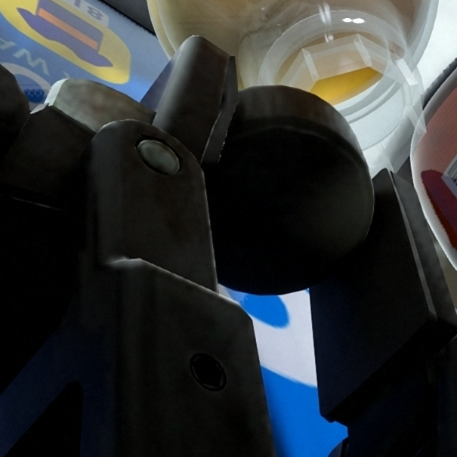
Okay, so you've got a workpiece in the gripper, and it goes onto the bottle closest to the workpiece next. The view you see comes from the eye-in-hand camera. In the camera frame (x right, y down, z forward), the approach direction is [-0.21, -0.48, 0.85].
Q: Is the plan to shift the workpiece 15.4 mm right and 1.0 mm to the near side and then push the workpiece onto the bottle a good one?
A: Not yet. Tilt the workpiece's tail end 7 deg to the far side, pivoting on its leading end. Then make that move, and push it straight on.
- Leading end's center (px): [268, 174]
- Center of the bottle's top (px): [355, 128]
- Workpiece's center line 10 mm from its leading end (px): [274, 203]
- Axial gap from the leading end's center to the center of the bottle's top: 3.9 mm
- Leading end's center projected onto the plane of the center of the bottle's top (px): [266, 161]
